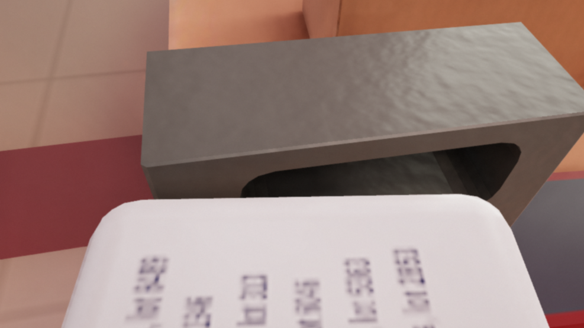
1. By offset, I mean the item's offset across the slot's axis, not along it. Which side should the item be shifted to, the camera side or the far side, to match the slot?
The far side, 23 mm.
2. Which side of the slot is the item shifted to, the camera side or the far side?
The camera side, 23 mm.
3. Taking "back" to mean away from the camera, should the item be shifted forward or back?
back
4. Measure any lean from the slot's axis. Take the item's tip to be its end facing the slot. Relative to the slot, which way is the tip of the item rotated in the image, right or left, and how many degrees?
Right, 9 degrees
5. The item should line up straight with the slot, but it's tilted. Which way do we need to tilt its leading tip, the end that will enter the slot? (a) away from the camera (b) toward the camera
b
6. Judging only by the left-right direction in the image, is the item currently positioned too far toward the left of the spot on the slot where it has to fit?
Yes
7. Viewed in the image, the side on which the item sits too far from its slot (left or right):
Left
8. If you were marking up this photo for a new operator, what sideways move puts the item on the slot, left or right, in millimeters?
Right, 18 mm
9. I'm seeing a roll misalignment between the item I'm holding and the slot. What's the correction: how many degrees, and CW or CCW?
2° CW
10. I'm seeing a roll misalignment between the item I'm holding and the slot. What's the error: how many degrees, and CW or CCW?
2° CCW
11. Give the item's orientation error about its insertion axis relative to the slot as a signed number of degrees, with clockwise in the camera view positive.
-2°
